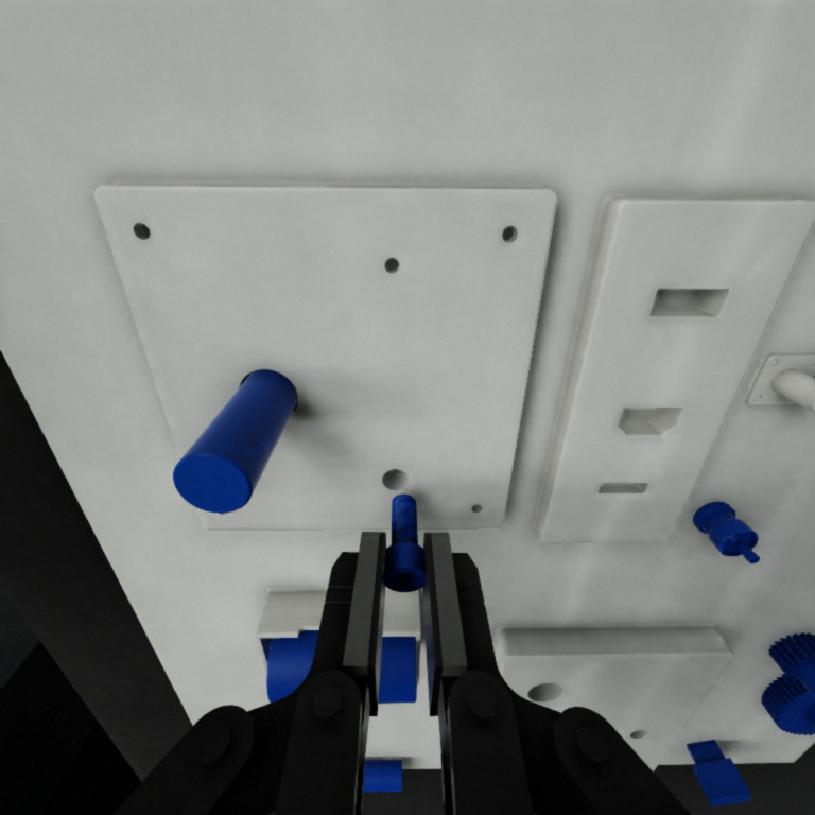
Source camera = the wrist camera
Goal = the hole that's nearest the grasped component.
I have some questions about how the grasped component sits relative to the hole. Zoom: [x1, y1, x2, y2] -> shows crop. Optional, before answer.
[340, 430, 480, 570]
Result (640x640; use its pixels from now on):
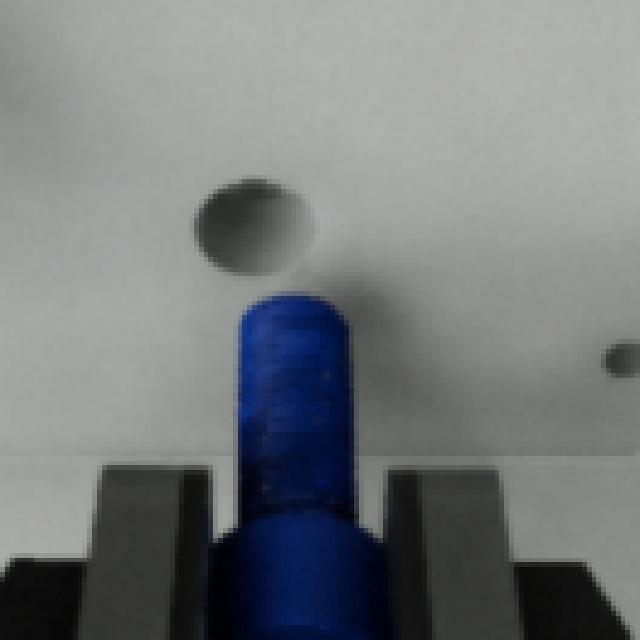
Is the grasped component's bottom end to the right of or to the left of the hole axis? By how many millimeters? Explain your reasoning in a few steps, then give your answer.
Leading end at [294, 329], hole at [256, 230]
Gap along the axis ≈ 5.7 mm
Pushed straight in, it lands at [294, 277]
Its miss has a component of 37.8 px to the right
Scale that way ≈ 13.31 px/mm
Offset = 37.8 / 13.31 = 2.8 mm
Answer: right, 2.8 mm
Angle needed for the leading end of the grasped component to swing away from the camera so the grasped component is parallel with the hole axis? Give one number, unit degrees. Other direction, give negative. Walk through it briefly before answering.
If it were straight, the grasped component would be seen about 42° from end-on
It's seen about 48° from end-on
Its back end leans 48 - 42 = 6° further from the camera, so its leading end points nearer to the camera
Answer: +6
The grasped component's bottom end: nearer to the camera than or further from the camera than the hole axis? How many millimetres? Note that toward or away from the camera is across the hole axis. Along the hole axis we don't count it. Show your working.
Leading end at [294, 329], hole at [256, 230]
Gap along the axis ≈ 5.7 mm
Pushed straight in, it lands at [294, 277]
Its miss has a component of 46.7 px further from the camera
Scale that way ≈ 10.43 px/mm
Offset = 46.7 / 10.43 = 4.5 mm
Answer: further, 4.5 mm
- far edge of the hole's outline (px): [256, 277]
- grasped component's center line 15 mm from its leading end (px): [296, 503]
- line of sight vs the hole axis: 39°
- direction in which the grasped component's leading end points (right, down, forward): [-0.02, -0.57, 0.82]
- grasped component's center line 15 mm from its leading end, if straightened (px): [296, 486]
